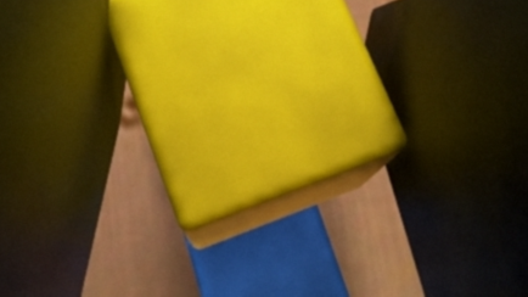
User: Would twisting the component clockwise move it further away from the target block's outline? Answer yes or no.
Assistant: No
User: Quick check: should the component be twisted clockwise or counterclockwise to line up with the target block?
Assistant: clockwise
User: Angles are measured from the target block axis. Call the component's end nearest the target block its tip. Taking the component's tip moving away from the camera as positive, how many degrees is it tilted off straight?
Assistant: 5°
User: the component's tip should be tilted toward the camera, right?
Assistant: yes
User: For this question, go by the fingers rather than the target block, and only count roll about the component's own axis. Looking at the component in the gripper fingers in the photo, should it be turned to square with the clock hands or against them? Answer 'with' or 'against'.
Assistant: with
